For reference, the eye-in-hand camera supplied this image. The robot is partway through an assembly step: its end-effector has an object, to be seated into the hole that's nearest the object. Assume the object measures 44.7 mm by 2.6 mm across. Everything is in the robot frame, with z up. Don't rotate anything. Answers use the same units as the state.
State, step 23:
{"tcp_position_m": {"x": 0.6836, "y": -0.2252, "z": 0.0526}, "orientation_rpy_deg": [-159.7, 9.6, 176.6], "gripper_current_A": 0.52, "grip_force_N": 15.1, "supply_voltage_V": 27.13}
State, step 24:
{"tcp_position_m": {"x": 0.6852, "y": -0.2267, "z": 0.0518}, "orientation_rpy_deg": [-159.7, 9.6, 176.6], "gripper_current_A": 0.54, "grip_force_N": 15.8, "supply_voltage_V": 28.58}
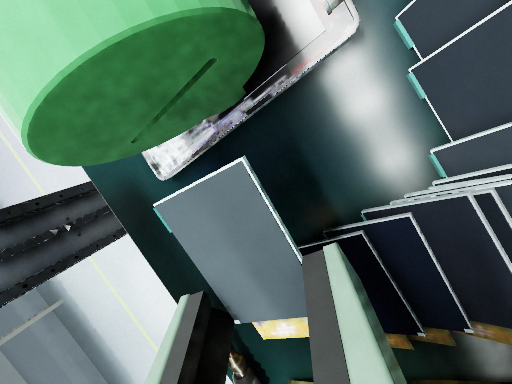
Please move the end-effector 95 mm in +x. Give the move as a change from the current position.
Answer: {"x": 0.0950, "y": 0.0000, "z": 0.0000}

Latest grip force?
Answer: 15.8 N

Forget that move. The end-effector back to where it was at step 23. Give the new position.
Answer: {"x": 0.6836, "y": -0.2252, "z": 0.0526}
